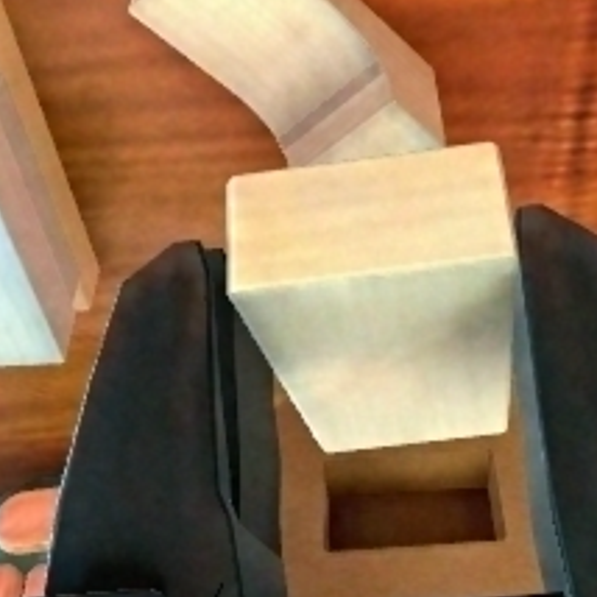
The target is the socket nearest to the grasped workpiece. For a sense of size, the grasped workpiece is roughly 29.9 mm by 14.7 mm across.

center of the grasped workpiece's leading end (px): (410,400)
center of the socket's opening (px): (411,498)
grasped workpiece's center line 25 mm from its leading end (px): (397,343)
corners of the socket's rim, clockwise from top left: (322,460), (492,449), (507,540), (323,552)
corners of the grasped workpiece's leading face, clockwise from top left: (318,369), (494,347), (508,433), (323,455)
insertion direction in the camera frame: [0.03, 0.70, 0.71]
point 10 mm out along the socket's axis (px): (411,472)
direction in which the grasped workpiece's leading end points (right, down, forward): [0.11, 0.48, 0.87]
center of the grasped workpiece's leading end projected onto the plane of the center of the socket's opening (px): (411,499)
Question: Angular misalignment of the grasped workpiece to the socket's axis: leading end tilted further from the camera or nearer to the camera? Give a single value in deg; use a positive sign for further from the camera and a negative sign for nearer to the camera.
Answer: 15.6
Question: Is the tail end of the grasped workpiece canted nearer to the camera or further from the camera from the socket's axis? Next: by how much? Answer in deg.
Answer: 15.6° nearer
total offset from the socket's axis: 0.1 mm
